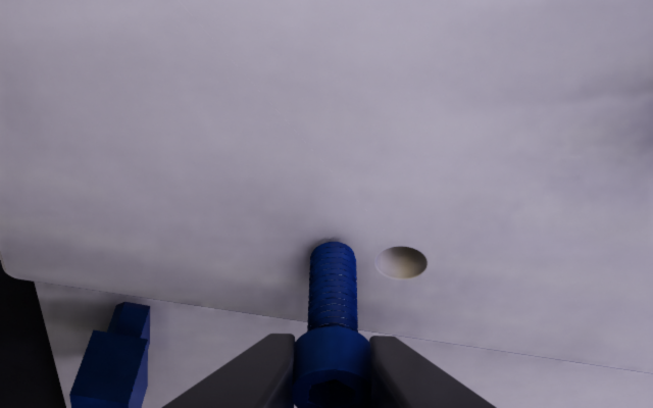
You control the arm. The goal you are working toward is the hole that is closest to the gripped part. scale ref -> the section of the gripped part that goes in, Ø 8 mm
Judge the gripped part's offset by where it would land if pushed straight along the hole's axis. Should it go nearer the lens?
No

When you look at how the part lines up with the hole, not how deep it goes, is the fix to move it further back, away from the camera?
Yes

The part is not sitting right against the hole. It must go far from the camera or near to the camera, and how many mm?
Far from the camera, by 2.7 mm.

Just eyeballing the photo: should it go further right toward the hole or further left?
It should go further right.

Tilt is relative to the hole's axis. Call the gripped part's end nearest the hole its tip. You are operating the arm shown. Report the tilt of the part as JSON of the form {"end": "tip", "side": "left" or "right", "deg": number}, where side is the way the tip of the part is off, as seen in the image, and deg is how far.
{"end": "tip", "side": "left", "deg": 4}

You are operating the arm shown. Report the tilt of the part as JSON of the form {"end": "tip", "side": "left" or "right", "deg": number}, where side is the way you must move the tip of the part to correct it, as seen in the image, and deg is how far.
{"end": "tip", "side": "right", "deg": 4}

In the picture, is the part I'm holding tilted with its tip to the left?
Yes

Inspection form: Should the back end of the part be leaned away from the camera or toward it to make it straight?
The back end should be leaned 5° away from the camera.

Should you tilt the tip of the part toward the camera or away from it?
toward

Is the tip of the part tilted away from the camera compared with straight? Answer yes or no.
yes
